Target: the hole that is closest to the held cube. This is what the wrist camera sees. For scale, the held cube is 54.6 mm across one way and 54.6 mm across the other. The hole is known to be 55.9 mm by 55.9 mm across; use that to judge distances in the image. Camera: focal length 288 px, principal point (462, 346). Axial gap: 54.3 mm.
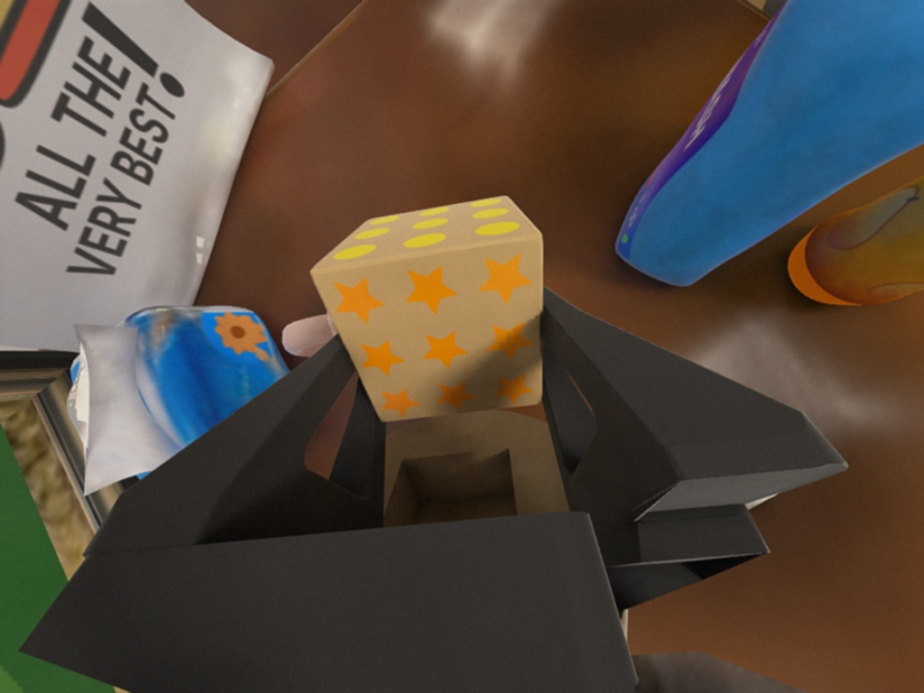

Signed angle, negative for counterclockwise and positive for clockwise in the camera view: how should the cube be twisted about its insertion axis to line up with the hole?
1.9°

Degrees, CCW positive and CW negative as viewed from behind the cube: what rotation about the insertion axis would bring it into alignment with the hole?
-1.9°

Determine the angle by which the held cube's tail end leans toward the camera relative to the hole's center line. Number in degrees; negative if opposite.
13.1

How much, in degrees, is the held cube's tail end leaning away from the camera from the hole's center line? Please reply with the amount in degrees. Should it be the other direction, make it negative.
-13.1

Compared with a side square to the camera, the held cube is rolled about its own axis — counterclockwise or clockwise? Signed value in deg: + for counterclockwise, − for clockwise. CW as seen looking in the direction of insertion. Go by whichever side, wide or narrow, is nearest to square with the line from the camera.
-7.1

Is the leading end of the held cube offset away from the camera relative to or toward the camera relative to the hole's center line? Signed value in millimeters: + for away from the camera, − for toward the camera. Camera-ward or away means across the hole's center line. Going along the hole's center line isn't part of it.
15
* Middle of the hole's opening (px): (448, 502)
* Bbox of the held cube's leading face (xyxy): [380, 320, 542, 424]
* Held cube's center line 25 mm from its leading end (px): (448, 310)
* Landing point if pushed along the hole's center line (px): (481, 464)
